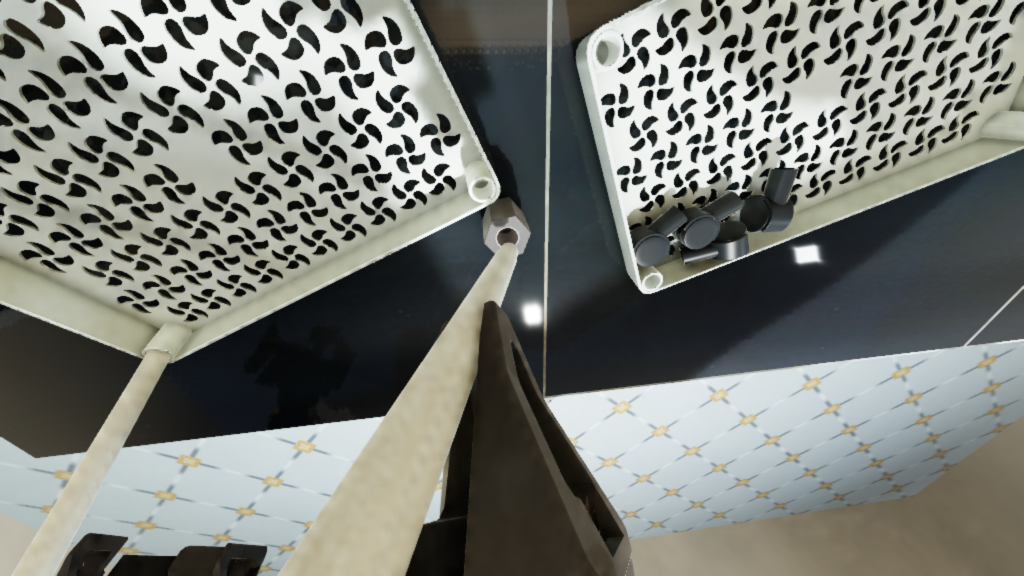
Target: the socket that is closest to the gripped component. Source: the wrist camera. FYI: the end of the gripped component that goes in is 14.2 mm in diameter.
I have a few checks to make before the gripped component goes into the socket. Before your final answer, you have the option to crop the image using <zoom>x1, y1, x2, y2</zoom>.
<zoom>460, 190, 560, 290</zoom>
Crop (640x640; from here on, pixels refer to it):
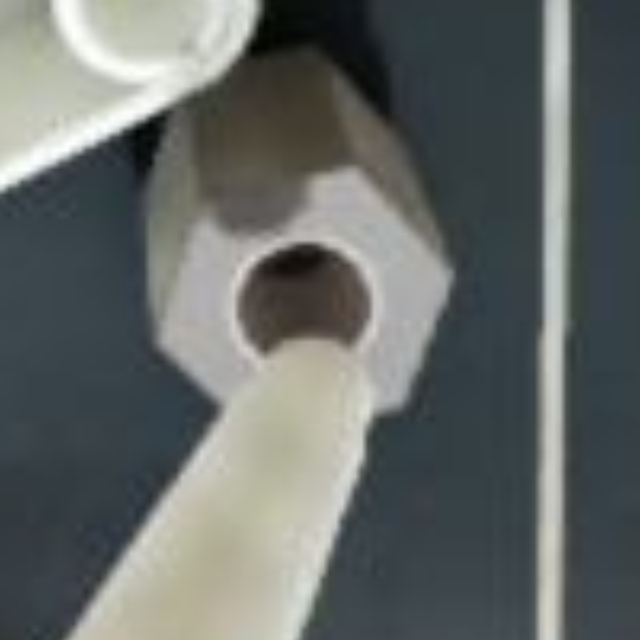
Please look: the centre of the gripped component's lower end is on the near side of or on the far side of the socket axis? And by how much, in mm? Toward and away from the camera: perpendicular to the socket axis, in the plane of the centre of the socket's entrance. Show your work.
Leading end at (315, 393), socket at (304, 307)
Gap along the axis ≈ 18.3 mm
Pushed straight in, it lands at (299, 324)
Its miss has a component of 15.6 px to the far side
Scale that way ≈ 8.1 px/mm
Offset = 15.6 / 8.1 = 1.9 mm
So: 1.9 mm to the far side
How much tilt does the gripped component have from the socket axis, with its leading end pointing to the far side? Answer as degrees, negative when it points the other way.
14
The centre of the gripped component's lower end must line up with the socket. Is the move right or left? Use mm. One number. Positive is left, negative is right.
-1.0
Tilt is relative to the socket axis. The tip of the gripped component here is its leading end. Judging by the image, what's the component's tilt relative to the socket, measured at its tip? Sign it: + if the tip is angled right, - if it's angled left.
10°
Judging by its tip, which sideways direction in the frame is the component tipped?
Right
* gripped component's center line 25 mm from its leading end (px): (283, 457)
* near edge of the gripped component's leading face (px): (304, 335)
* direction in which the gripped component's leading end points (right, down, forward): [0.11, -0.35, 0.93]
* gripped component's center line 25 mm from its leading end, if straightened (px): (340, 505)
